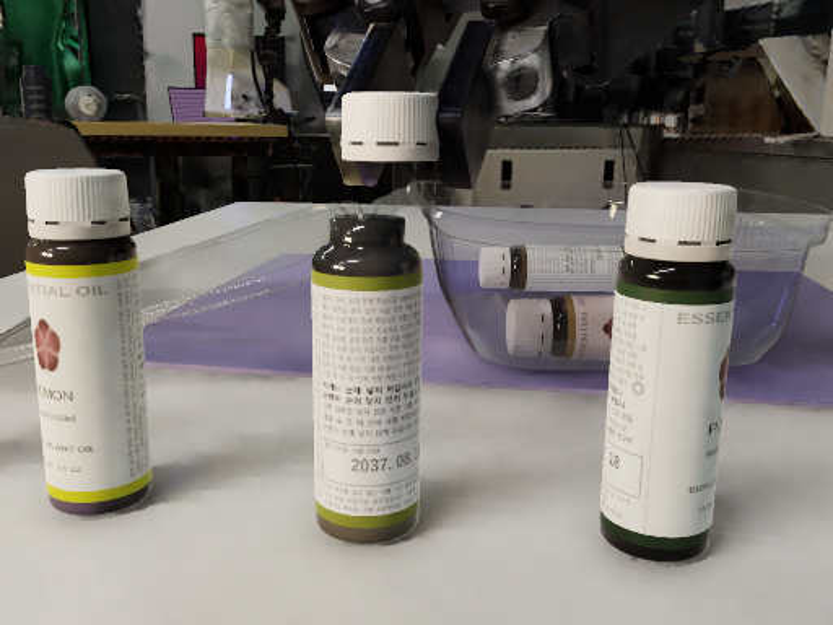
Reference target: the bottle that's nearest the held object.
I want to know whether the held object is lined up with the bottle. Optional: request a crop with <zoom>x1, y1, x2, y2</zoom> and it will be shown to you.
<zoom>270, 20, 490, 240</zoom>
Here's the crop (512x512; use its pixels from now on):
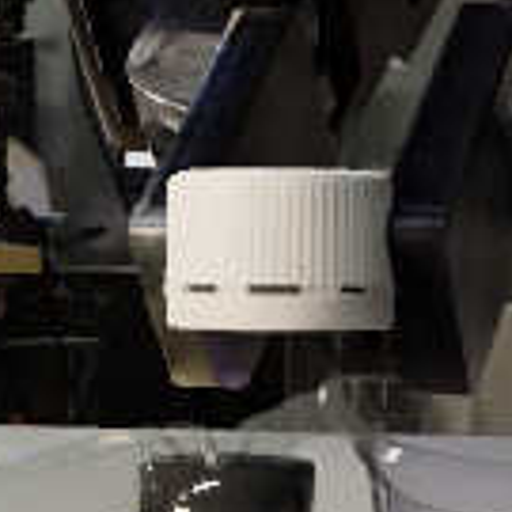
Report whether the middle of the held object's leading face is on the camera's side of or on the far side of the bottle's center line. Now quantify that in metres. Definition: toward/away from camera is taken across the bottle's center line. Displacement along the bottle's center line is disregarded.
Unclear from this view: somewhere between 0.0060 m to the far side and 0.0190 m to the far side. A closer look or another angle would help.
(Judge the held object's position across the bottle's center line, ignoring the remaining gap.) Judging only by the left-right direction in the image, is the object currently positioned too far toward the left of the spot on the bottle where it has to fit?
No
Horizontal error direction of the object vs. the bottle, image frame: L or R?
R
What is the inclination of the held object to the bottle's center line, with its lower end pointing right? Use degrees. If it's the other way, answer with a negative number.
0.5
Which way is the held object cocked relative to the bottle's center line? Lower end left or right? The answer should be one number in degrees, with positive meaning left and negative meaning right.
-0.5
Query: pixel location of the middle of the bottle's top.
[226, 462]
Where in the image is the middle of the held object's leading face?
[280, 326]
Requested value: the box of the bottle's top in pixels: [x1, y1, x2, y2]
[137, 452, 314, 473]
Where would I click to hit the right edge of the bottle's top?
[315, 463]
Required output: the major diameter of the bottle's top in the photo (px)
177 px
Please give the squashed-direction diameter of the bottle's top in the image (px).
21 px
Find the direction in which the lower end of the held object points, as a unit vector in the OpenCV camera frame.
[0.00, 0.97, 0.22]
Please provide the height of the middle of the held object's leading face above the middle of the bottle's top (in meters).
0.0118 m
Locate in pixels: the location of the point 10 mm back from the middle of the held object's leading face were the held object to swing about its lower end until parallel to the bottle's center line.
[281, 217]
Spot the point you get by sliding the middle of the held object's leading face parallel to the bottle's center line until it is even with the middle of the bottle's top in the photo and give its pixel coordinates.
[279, 451]
